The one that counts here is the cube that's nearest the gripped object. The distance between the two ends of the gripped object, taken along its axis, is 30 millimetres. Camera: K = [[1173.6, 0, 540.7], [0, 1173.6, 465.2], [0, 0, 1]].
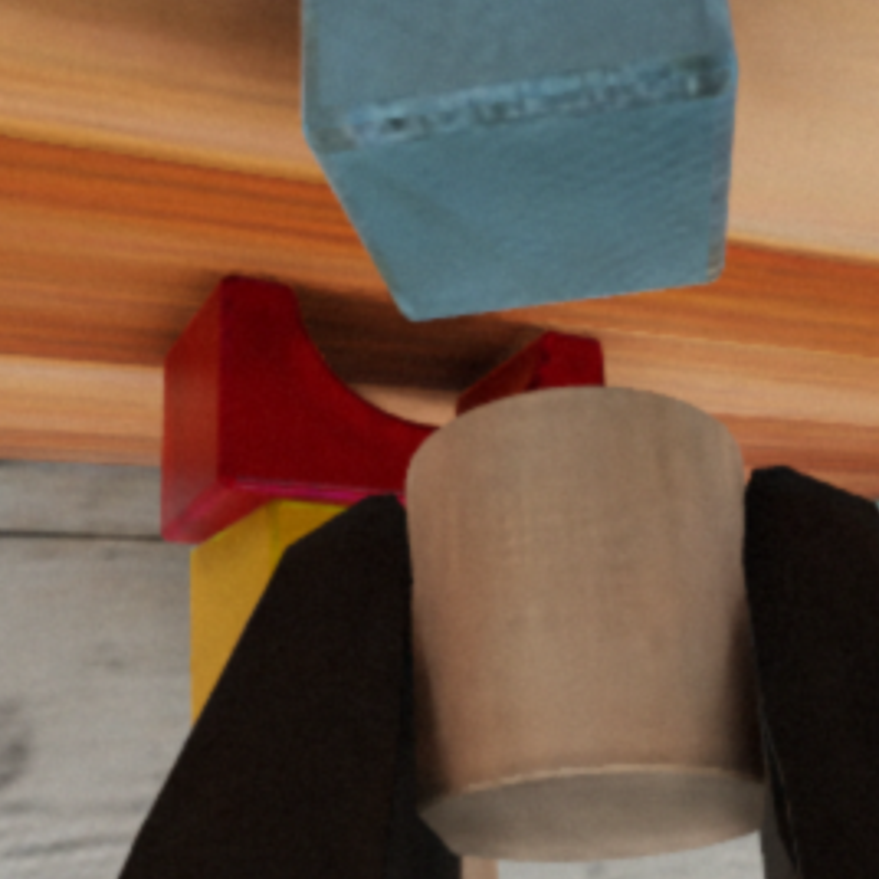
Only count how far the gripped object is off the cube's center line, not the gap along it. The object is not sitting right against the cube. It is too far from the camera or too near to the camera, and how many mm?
Too far from the camera, by 18.6 mm.

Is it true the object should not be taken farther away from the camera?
Yes

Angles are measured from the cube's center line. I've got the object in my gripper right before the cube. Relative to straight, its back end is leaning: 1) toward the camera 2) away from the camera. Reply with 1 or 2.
1

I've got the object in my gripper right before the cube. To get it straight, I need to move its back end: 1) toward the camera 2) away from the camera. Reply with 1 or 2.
2

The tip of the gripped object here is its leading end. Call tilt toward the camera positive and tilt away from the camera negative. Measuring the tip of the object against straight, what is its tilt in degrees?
-12°

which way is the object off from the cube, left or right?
right
